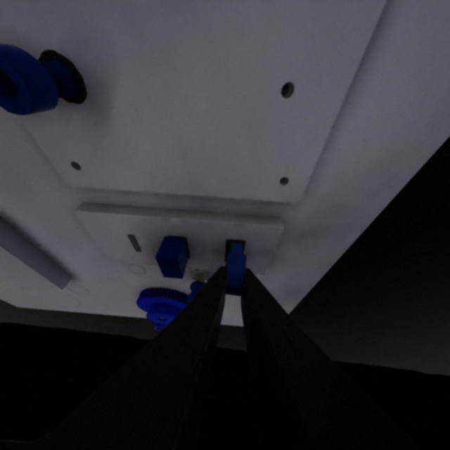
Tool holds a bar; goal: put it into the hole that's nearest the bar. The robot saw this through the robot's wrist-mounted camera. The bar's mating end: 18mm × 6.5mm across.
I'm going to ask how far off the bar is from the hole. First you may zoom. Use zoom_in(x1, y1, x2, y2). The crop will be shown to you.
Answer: zoom_in(190, 210, 290, 310)
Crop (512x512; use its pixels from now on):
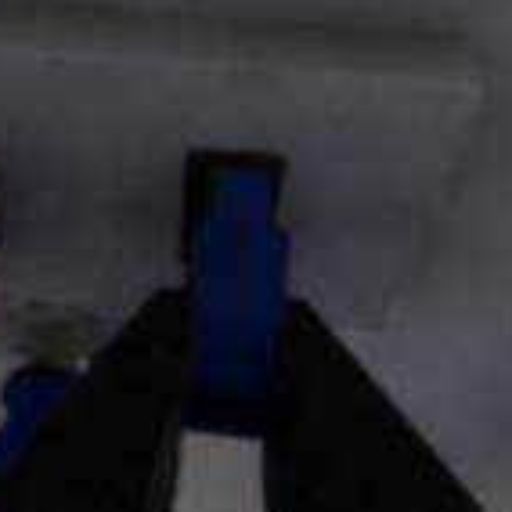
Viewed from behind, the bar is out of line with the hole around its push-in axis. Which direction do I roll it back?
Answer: Counterclockwise
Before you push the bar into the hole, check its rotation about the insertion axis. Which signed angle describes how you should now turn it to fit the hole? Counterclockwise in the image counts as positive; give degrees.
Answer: +5.5°
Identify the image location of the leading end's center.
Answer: [229, 205]
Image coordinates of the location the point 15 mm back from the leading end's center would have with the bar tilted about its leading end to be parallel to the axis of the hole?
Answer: [227, 314]
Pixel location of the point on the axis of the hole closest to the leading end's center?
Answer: [228, 218]
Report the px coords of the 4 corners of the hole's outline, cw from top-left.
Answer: [203, 162], [267, 167], [249, 262], [193, 257]
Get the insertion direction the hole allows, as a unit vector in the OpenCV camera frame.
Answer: [0.06, -0.68, 0.73]
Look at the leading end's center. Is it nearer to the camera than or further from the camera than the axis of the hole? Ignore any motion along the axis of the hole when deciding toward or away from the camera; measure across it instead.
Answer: nearer
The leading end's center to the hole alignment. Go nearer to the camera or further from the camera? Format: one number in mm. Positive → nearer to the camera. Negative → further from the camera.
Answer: -2.5
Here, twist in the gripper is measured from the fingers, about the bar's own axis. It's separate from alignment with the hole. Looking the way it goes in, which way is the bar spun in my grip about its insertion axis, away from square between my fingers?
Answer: Clockwise
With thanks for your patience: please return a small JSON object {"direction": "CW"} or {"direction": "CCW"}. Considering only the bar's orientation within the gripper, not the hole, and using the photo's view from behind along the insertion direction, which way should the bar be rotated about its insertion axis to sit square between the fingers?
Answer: {"direction": "CCW"}
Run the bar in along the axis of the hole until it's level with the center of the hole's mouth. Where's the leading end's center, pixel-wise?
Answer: [229, 202]
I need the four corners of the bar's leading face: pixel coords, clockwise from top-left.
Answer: [216, 155], [270, 163], [240, 250], [193, 243]
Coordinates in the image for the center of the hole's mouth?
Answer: [228, 215]
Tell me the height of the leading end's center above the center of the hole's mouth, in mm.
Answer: 0.5
